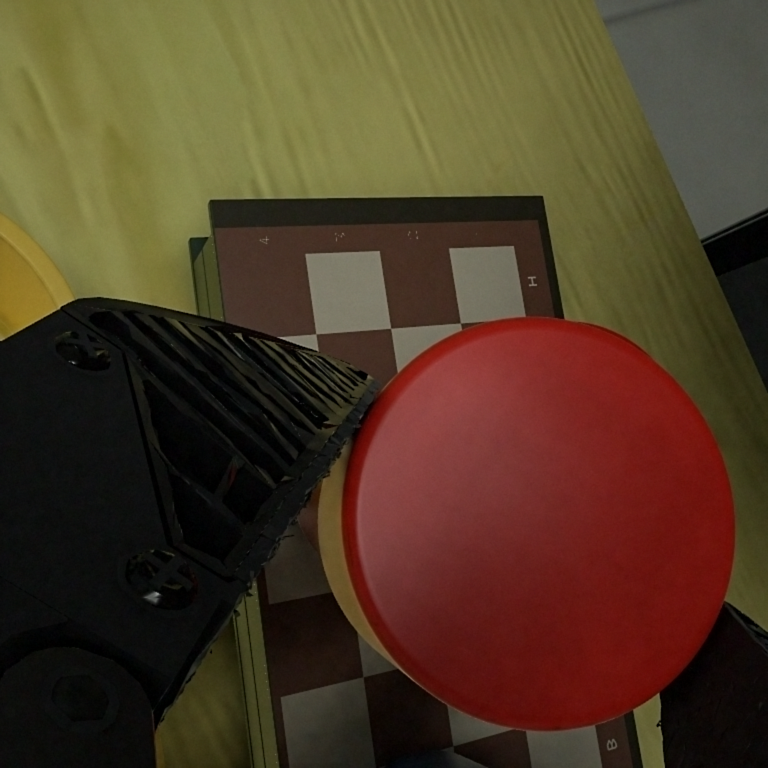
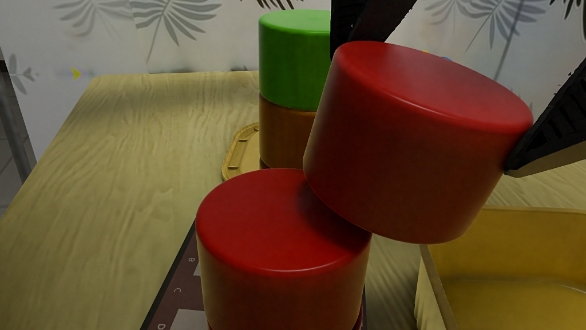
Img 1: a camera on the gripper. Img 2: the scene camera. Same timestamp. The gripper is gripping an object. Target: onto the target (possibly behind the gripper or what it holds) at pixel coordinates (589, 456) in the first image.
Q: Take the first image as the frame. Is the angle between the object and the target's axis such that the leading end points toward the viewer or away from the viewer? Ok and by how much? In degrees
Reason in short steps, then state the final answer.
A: If it were straight, the object would be seen about 28° from end-on
It's seen about 16° from end-on
Its tail end leans 28 - 16 = 12° toward the viewer, so its leading end points away from the viewer
=> 12 degrees away
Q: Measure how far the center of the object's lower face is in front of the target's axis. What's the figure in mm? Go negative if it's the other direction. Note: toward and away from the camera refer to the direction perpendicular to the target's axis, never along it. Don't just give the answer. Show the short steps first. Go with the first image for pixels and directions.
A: The first image: leading end at (474, 521), target at (589, 456)
The second image: leading end at (385, 185), target at (285, 210)
Let g be the gap along the axis, d the offset away from the first image's camera, and s the offset downward in the first image
s ≈ 8.9 mm
In the first image it looks -21.0 mm out along the axis: 0.58 g + 0.81 d - 0.04 s = -21.0
In the second image it looks 8.4 mm out along the axis: 0.81 g + 0.07 d + 0.58 s = 8.4
Solving: g = 6.6 mm, d = -30.2 mm
=> +30.2
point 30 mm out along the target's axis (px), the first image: (698, 437)
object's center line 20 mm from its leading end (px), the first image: (510, 518)
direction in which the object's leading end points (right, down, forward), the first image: [-0.17, 0.17, 0.97]
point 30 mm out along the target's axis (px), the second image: (287, 120)
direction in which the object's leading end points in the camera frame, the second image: [-0.24, 0.82, 0.52]
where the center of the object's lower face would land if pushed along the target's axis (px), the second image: (382, 203)
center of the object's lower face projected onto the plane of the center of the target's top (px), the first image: (457, 522)
